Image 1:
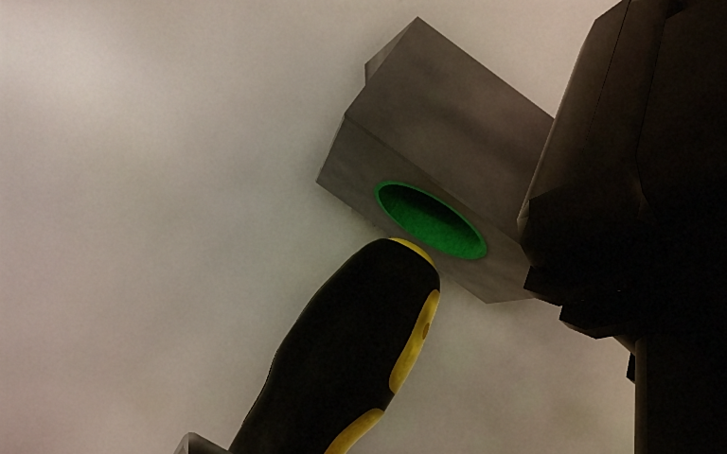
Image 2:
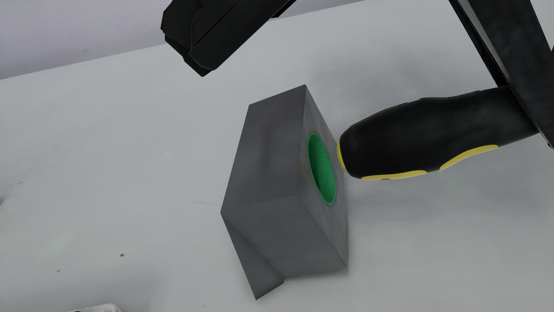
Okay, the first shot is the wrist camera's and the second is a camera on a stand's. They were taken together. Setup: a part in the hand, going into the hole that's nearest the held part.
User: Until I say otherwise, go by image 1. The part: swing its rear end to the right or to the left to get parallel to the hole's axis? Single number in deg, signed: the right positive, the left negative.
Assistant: 0

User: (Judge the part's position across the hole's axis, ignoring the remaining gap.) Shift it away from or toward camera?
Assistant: Away

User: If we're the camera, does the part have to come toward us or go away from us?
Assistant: away from us

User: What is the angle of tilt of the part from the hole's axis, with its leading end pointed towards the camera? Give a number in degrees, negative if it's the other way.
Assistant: 1

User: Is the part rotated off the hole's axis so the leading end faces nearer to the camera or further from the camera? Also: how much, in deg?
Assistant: 1 deg nearer
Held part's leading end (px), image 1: (415, 248)
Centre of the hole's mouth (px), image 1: (428, 221)
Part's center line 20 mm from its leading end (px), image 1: (367, 322)
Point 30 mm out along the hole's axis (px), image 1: (358, 330)
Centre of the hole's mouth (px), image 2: (322, 168)
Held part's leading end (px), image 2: (338, 157)
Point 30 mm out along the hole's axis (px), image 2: (398, 148)
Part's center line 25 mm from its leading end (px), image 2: (405, 140)
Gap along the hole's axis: 7.9 mm
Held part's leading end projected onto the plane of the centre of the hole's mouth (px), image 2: (319, 163)
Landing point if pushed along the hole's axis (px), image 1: (433, 220)
